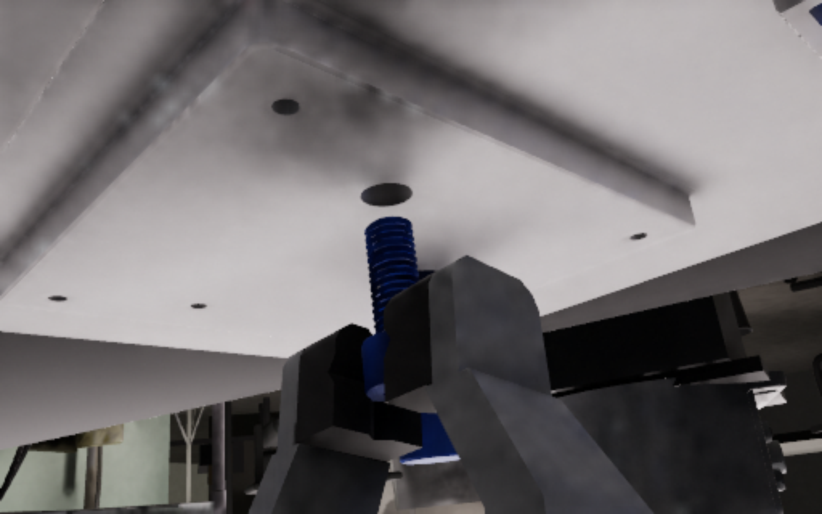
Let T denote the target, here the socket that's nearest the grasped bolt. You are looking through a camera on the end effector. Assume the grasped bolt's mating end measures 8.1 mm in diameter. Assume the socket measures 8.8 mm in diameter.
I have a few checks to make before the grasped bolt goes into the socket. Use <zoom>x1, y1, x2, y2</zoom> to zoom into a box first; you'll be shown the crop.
<zoom>300, 150, 490, 340</zoom>
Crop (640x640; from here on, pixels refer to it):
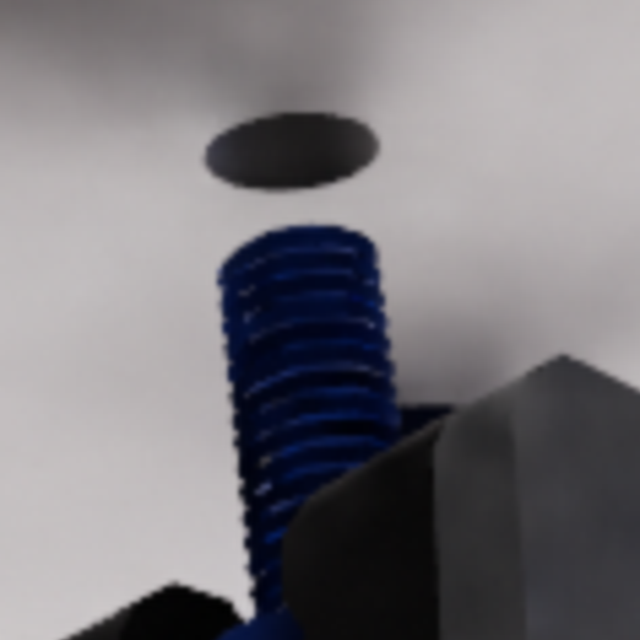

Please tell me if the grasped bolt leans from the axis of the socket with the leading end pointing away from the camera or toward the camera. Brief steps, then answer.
Leading end at x=297, y=260
10 mm back along its center line: x=318, y=441
If it were straight, that would be at x=315, y=448
The difference has a component of 6.2 px toward the camera
At about 6.66 px/mm, that's 6.2 / 6.66 = 0.9 mm
Its tail end leans asin(0.9 / 10) = 5° that way, so its leading end points away from the camera
So: away

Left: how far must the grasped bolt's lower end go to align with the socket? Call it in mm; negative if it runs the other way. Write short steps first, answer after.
Leading end at x=297, y=260, socket at x=291, y=154
Gap along the axis ≈ 6.7 mm
Pushed straight in, it lands at x=285, y=140
Its miss has a component of 4.3 px left
Scale that way ≈ 19.57 px/mm
Offset = 4.3 / 19.57 = 0.2 mm
So: -0.2

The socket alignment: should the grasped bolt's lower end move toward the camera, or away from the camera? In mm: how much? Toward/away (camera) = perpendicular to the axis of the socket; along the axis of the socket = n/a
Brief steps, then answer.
Leading end at x=297, y=260, socket at x=291, y=154
Gap along the axis ≈ 6.7 mm
Pushed straight in, it lands at x=285, y=140
Its miss has a component of 15.4 px toward the camera
Scale that way ≈ 8.57 px/mm
Offset = 15.4 / 8.57 = 1.8 mm
So: away, 1.8 mm

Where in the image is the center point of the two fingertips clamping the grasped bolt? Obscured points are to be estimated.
x=342, y=546

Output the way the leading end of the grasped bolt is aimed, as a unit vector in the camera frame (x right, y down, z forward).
[-0.12, -0.89, 0.44]

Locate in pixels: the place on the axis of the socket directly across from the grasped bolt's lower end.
x=303, y=274

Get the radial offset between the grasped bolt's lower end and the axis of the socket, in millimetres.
1.8 mm
